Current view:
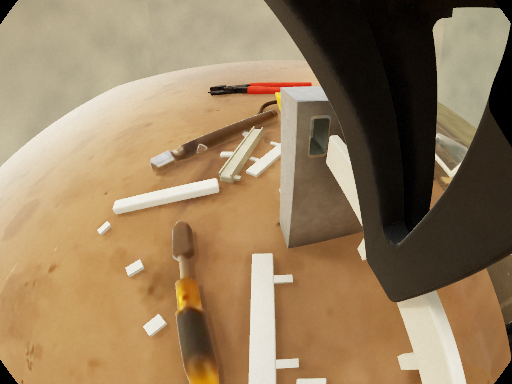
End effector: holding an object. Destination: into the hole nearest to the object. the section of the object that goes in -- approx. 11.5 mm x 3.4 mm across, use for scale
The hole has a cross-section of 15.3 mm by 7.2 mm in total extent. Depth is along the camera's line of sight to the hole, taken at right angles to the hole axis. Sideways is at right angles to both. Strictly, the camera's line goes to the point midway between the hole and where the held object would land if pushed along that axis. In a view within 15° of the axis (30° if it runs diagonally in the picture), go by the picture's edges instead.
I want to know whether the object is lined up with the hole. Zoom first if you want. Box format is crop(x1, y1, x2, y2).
crop(300, 100, 410, 210)
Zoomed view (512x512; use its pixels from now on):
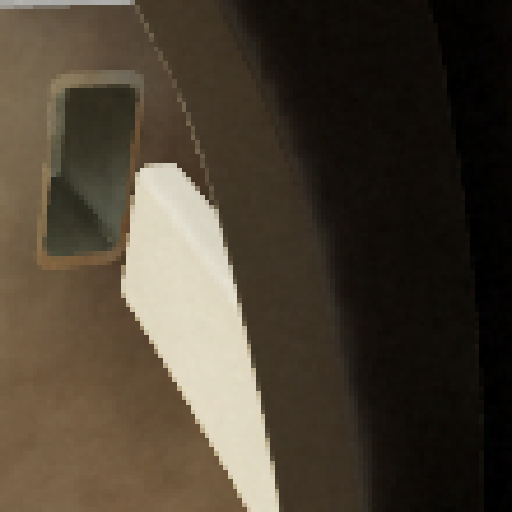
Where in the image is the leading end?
(146, 228)
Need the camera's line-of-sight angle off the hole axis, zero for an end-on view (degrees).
36
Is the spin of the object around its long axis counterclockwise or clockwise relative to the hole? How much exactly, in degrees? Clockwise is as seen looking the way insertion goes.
3 degrees counterclockwise
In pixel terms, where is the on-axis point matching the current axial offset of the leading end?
(141, 231)
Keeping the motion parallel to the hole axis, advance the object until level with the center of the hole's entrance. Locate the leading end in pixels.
(95, 170)
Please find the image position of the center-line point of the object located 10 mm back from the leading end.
(206, 314)
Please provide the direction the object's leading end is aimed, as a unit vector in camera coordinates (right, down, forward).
[-0.15, -0.70, 0.69]
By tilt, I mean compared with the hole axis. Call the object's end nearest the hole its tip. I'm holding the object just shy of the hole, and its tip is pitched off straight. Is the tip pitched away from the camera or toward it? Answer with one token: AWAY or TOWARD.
TOWARD
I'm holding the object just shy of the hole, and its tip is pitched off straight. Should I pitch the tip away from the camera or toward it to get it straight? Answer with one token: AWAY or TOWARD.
AWAY
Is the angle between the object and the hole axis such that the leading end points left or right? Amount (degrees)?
4 degrees right
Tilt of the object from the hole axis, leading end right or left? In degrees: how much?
4 degrees right
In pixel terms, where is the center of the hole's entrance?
(90, 173)
